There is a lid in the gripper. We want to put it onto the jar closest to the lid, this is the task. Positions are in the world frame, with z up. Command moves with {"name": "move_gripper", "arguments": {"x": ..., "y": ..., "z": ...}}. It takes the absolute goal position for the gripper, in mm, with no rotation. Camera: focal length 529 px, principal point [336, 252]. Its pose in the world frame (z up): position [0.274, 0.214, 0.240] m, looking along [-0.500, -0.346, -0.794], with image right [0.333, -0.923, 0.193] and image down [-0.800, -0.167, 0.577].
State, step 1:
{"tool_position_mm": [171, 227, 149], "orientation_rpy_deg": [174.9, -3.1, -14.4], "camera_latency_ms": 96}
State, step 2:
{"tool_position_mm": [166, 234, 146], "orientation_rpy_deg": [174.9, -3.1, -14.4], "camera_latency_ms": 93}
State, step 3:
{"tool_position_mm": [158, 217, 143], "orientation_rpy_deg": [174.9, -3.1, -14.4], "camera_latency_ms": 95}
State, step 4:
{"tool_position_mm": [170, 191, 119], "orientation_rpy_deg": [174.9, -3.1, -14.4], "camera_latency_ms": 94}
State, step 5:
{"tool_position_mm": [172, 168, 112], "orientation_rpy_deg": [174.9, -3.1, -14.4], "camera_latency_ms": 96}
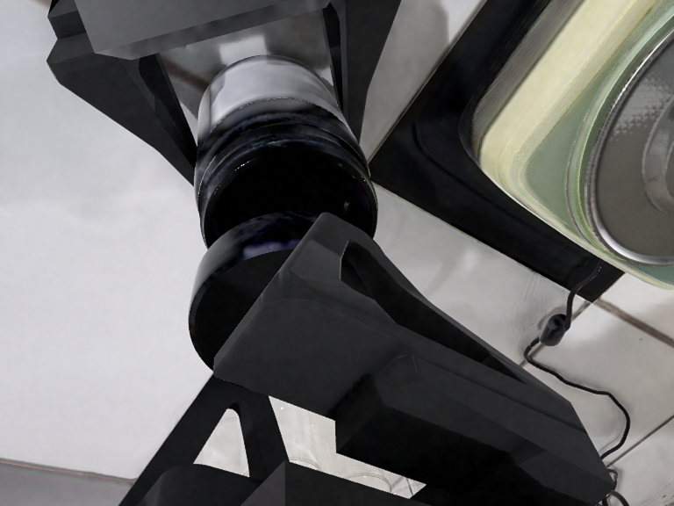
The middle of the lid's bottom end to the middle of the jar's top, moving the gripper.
{"name": "move_gripper", "arguments": {"x": 189, "y": 172, "z": 100}}
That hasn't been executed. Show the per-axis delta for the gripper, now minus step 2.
[6, -66, -34]
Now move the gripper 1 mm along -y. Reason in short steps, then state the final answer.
Now at [172, 168, 112]
Move by [0, -1, 0]
x: 172 + 0 = 172
y: 168 - 1 = 167
z: 112 + 0 = 112
Final answer: {"name": "move_gripper", "arguments": {"x": 172, "y": 167, "z": 112}}
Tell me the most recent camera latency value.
96 ms
